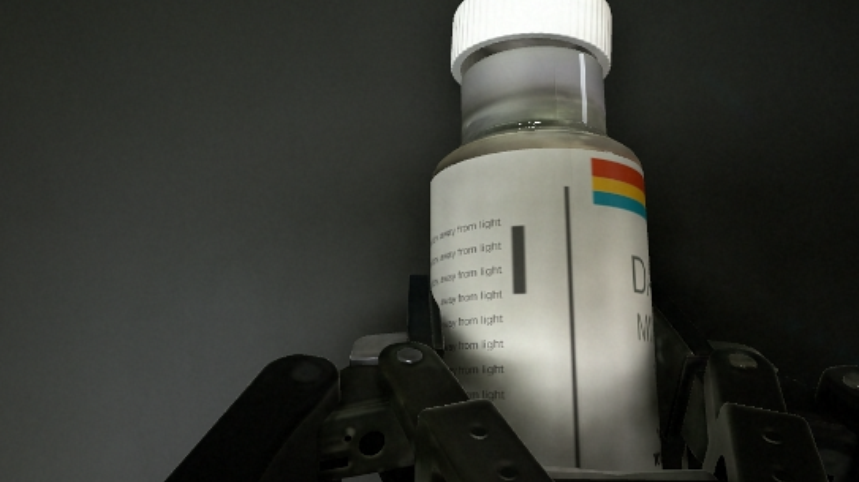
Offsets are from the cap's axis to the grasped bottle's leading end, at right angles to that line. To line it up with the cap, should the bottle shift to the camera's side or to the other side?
the other side
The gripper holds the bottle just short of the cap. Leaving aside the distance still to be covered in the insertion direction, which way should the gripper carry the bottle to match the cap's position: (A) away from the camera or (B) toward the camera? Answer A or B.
A
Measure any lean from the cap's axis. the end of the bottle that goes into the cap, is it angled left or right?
left
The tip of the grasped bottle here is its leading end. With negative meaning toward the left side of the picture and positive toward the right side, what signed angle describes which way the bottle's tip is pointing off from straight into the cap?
-3°
